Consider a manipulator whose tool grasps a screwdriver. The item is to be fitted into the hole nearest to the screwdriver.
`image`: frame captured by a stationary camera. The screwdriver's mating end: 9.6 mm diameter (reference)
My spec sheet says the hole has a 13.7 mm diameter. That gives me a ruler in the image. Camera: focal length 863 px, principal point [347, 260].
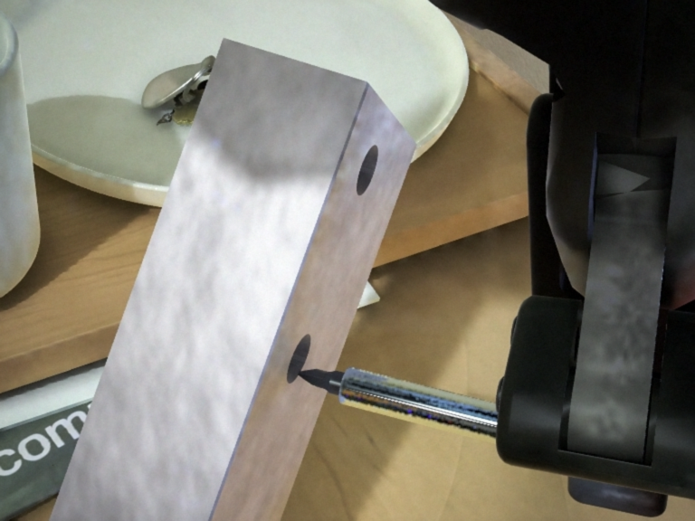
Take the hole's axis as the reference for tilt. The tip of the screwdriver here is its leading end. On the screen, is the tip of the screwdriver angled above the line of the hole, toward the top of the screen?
No
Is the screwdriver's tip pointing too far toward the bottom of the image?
Yes
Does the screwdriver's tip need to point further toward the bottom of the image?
No
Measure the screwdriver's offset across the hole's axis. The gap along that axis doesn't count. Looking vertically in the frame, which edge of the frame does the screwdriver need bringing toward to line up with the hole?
The top edge
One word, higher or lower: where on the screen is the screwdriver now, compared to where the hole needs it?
lower
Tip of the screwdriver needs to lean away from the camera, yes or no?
No
